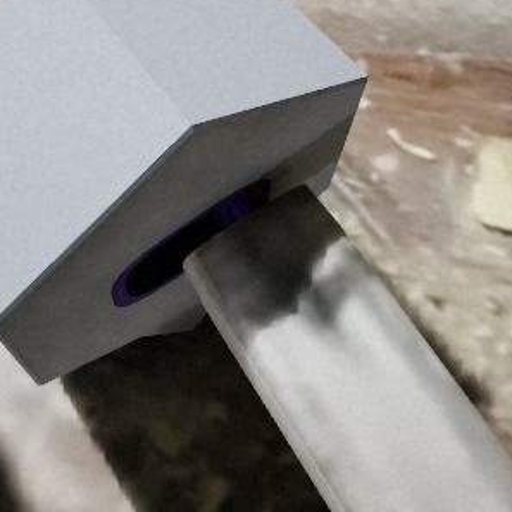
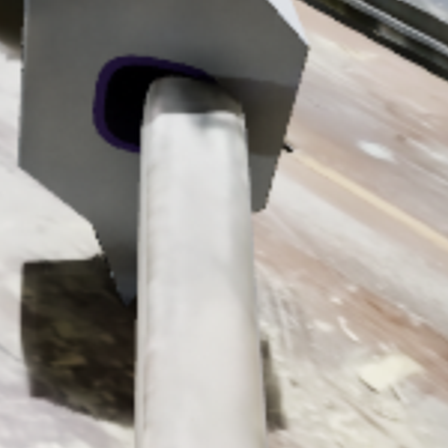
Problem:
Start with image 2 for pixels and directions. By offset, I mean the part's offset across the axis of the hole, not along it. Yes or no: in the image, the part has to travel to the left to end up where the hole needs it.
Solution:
Yes
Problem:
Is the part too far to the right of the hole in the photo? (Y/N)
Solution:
Y
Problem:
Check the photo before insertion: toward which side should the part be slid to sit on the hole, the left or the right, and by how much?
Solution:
The left, 8.6 mm
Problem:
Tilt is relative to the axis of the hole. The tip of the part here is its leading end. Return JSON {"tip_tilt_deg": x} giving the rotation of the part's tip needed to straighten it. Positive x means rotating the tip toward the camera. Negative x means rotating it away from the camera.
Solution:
{"tip_tilt_deg": -7.1}
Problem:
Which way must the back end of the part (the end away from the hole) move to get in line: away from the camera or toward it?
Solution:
Toward it
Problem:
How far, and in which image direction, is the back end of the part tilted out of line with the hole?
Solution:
5.5° to the left
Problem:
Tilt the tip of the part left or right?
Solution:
Left
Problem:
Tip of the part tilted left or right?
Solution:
Right
